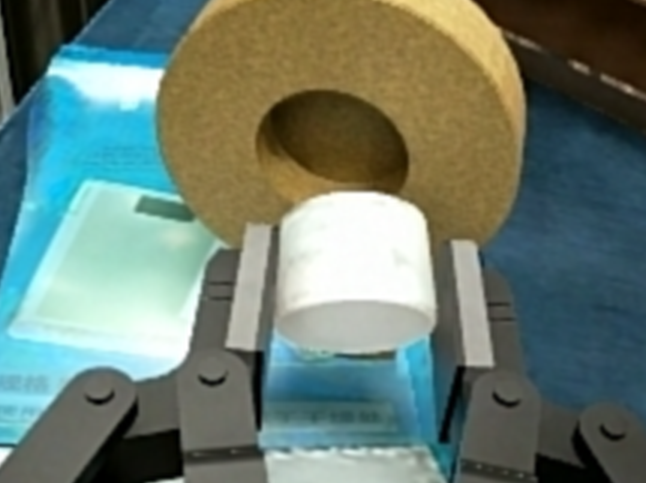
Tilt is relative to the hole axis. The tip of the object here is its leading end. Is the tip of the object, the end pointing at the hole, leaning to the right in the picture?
No
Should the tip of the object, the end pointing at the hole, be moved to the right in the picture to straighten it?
Yes
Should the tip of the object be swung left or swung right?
It should be swung right.
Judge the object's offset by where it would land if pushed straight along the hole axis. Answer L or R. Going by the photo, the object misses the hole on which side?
R
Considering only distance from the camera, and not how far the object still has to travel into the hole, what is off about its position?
It is too close to the camera
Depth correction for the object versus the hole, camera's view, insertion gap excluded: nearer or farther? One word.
farther
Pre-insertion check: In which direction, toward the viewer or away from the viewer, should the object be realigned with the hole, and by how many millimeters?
Away from the viewer, 8.3 mm
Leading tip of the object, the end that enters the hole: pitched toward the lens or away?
Toward the lens
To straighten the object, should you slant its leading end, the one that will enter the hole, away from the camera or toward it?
away
